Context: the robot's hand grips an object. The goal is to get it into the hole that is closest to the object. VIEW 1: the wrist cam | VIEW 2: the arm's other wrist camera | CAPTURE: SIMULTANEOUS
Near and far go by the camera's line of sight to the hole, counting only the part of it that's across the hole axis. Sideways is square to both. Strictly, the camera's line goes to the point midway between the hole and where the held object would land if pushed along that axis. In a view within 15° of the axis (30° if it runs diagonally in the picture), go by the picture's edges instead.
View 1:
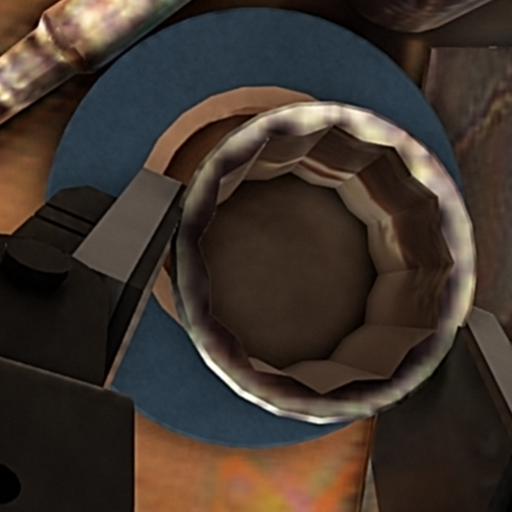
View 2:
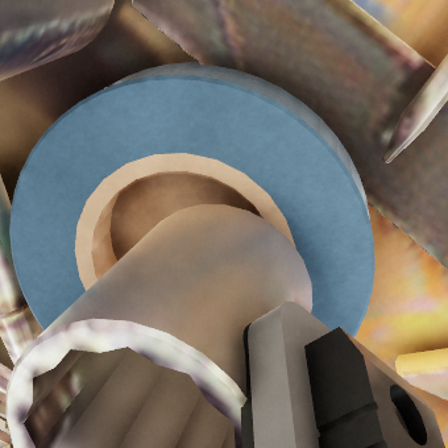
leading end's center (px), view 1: [276, 270]
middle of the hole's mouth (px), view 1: [265, 216]
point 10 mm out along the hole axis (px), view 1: [277, 215]
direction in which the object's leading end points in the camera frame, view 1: [-0.14, 0.31, 0.94]
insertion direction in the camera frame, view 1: [-0.20, 0.21, 0.96]
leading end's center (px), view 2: [221, 289]
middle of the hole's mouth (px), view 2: [182, 262]
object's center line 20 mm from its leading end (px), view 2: [184, 353]
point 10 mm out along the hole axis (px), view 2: [170, 288]
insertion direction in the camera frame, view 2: [0.17, -0.32, 0.93]
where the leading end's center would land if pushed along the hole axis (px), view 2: [224, 279]
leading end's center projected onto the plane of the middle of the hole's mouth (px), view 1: [271, 269]
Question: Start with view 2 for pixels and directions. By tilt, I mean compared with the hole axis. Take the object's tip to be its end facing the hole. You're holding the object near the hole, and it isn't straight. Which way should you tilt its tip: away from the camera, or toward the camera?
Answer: away
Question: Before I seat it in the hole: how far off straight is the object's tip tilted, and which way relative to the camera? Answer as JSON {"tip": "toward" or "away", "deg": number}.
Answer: {"tip": "toward", "deg": 3}
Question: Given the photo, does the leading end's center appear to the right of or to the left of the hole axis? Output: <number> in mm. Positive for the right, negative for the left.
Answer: 8.2
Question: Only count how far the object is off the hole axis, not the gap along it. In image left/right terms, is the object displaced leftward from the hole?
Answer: No
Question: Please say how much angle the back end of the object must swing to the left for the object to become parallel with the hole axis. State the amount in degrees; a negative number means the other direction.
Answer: -6
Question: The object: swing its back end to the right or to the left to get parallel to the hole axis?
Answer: right
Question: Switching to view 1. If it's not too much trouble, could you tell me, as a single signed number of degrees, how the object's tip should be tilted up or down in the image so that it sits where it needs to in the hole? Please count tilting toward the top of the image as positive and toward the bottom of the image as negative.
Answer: +6°
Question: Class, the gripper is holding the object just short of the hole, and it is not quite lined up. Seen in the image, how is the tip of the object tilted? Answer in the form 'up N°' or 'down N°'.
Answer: down 6°
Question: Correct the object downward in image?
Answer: No
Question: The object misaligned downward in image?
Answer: Yes
